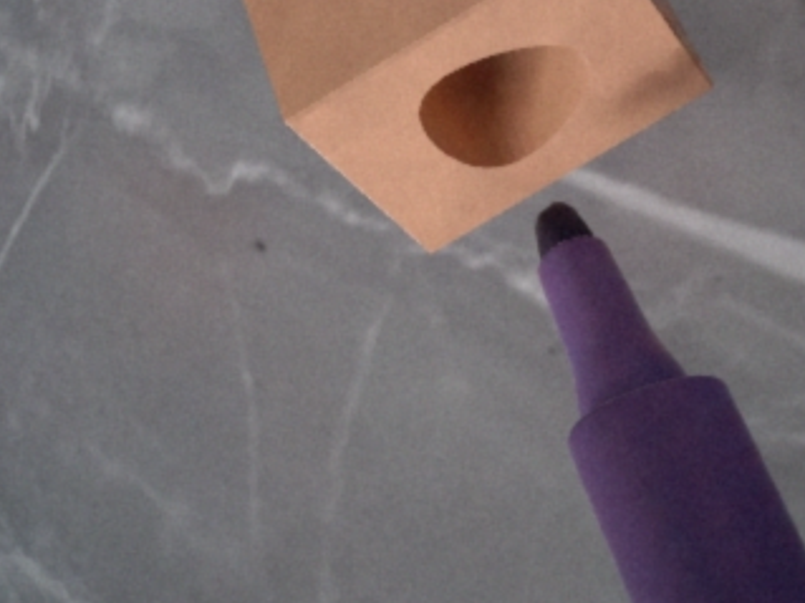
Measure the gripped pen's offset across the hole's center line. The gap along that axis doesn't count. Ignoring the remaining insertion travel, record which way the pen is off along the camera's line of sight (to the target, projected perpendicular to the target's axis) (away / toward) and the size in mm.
Away, 5.3 mm
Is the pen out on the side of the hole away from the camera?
Yes
